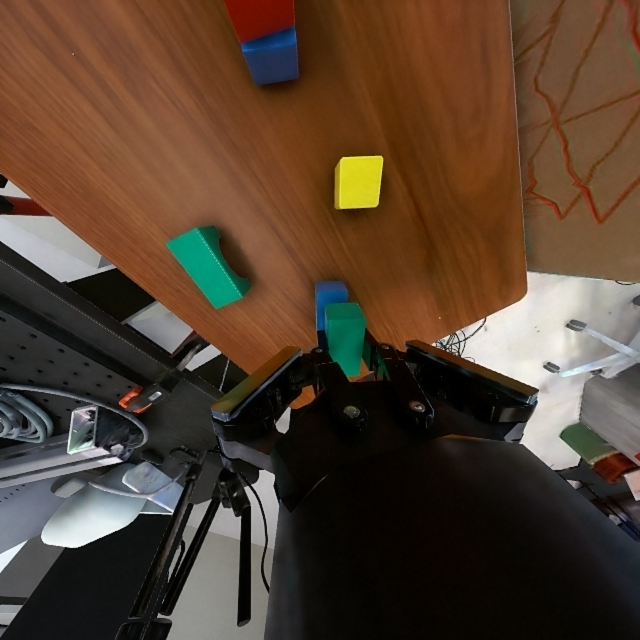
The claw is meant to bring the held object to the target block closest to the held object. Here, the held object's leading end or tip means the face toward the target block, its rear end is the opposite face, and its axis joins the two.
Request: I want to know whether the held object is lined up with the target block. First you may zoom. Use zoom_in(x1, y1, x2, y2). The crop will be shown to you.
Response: zoom_in(290, 260, 400, 370)
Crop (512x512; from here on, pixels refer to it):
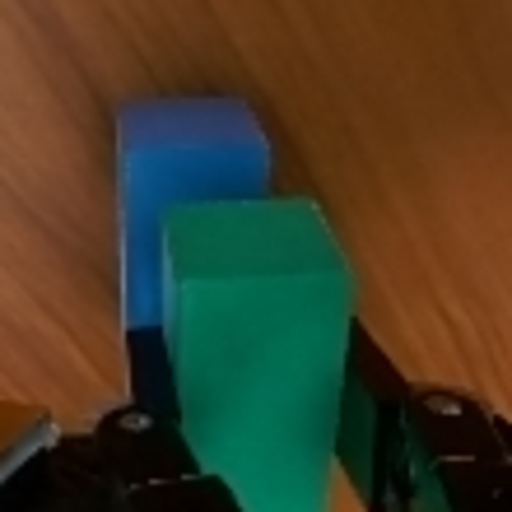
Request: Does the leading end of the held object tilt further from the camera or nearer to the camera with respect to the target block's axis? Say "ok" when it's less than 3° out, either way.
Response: ok
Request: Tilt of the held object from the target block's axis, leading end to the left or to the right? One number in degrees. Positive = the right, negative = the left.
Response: 0.6
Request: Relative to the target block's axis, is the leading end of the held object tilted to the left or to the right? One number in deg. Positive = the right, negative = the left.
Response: 0.6
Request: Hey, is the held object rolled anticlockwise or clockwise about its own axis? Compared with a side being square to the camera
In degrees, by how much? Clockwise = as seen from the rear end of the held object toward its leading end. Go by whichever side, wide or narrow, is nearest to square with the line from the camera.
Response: clockwise, 14.0°
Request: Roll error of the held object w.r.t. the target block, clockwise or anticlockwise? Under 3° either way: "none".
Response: none
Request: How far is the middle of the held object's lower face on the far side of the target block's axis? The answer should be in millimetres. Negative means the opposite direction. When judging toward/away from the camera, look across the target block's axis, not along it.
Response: 7.9
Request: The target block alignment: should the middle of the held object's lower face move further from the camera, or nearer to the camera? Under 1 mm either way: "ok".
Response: nearer
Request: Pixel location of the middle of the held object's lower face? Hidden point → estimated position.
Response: x=232, y=332
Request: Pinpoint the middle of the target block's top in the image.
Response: x=193, y=282
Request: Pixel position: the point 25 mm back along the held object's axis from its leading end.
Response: x=253, y=411
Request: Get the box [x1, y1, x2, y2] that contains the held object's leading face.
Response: [160, 195, 314, 448]
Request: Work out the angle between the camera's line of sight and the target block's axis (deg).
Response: 30.9°
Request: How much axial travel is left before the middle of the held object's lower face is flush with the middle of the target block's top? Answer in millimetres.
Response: 9.7 mm
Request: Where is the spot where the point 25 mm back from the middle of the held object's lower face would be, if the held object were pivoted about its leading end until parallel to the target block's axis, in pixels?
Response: x=254, y=409
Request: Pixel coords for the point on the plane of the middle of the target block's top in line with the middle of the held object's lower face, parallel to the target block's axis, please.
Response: x=225, y=307
